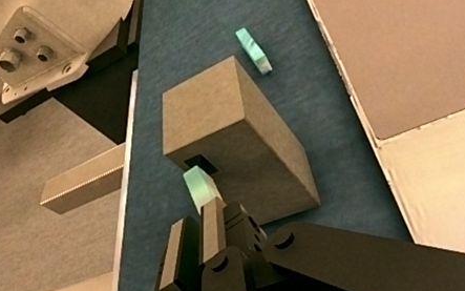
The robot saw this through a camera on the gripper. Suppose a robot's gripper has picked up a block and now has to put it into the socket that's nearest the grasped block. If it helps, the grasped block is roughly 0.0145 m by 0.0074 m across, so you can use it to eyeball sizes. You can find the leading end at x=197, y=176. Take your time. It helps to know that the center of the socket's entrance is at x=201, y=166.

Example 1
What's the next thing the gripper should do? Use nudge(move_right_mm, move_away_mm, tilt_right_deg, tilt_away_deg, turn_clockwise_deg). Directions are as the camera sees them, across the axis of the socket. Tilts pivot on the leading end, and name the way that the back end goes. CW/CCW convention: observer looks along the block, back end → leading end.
nudge(2.0, 0.3, -16, 2, -3)

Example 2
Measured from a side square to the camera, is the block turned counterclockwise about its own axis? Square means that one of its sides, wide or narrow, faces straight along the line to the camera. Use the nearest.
yes
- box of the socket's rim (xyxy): [182, 153, 219, 178]
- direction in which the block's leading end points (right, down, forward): [-0.31, -0.68, 0.67]
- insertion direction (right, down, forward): [-0.03, -0.76, 0.65]
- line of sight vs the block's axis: 55°
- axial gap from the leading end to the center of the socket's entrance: 5.3 mm
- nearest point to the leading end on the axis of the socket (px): x=202, y=176
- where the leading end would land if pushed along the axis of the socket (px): x=196, y=166
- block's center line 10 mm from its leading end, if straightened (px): x=199, y=196
